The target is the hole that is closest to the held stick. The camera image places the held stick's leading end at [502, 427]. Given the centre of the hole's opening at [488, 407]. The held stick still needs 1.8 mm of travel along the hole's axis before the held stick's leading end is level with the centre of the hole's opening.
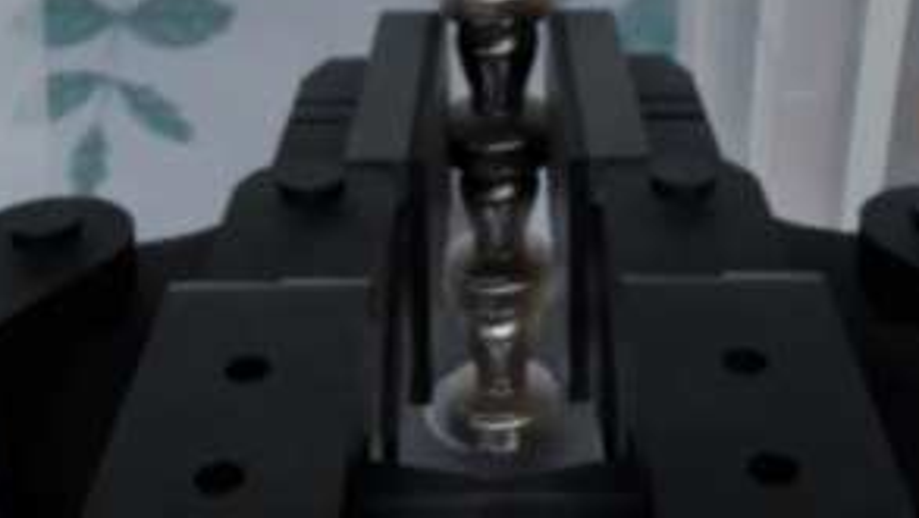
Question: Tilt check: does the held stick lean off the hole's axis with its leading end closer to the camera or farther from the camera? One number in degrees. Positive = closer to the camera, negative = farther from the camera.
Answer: 5

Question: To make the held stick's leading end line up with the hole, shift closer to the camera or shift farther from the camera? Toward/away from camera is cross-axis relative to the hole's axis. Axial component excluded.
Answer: Farther

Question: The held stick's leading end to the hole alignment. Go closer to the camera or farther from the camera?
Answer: Farther
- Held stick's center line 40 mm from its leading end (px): [497, 81]
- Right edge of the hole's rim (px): [545, 406]
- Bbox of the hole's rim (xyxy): [431, 370, 545, 448]
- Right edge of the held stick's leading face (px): [557, 425]
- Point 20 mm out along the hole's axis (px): [485, 254]
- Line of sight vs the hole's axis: 50°
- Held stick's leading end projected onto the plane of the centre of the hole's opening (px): [502, 440]
